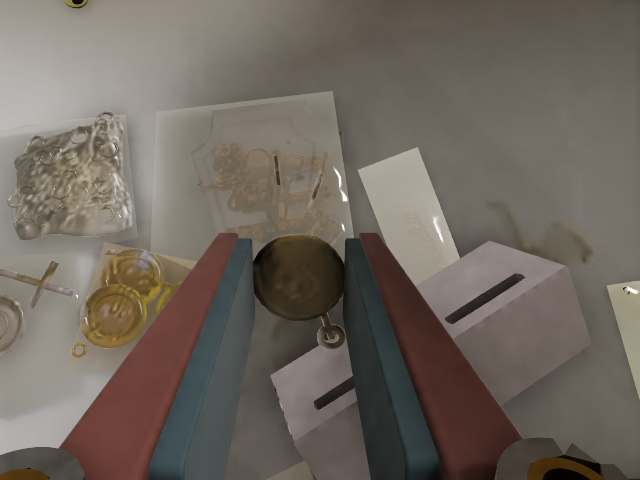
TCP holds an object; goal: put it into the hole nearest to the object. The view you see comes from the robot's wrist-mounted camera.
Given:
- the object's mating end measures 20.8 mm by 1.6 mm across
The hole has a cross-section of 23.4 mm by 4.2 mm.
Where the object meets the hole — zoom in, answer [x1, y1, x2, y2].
[240, 170, 490, 420]
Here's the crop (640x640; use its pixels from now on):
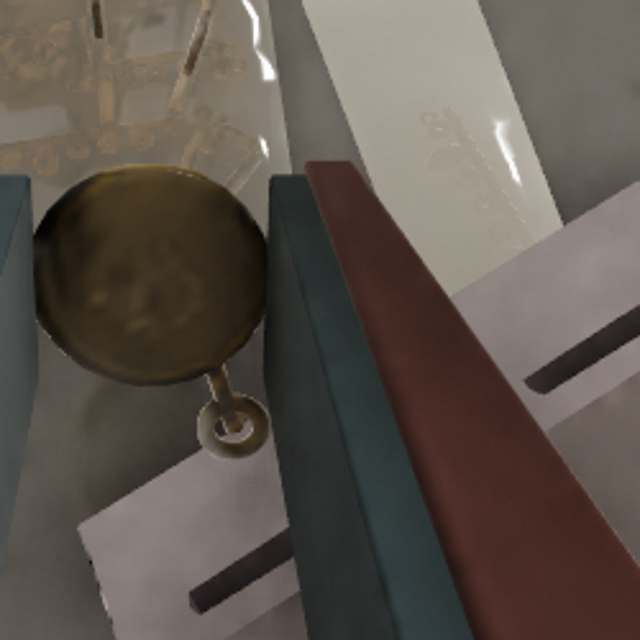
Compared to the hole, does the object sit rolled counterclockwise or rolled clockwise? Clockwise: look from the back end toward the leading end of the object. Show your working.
Across its leading end, its midline runs from (221, 465) to (275, 444)
Matched to the hole, that would run from (223, 471) to (273, 439)
So it's rolled about 17° clockwise
Answer: clockwise
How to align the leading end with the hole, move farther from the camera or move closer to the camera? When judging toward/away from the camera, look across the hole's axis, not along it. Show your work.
Leading end at (248, 455), hole at (297, 537)
Gap along the axis ≈ 8.5 mm
Pushed straight in, it lands at (285, 523)
Its miss has a component of 18.5 px farther from the camera
Scale that way ≈ 6.48 px/mm
Offset = 18.5 / 6.48 = 2.9 mm
Answer: closer
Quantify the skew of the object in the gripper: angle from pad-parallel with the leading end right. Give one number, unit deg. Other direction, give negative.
26
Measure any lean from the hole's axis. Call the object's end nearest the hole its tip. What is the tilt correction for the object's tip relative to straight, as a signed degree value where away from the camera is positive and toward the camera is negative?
-4°
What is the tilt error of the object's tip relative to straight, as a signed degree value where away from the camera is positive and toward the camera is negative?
+4°
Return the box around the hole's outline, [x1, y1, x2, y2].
[189, 466, 405, 614]
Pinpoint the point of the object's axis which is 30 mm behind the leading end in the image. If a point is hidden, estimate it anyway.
(101, 191)
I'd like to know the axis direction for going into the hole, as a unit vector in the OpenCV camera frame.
[0.43, 0.84, 0.32]
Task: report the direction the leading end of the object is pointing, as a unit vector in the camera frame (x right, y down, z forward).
[0.42, 0.82, 0.38]
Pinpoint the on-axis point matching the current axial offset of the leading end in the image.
(259, 468)
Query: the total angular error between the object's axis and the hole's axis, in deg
4°
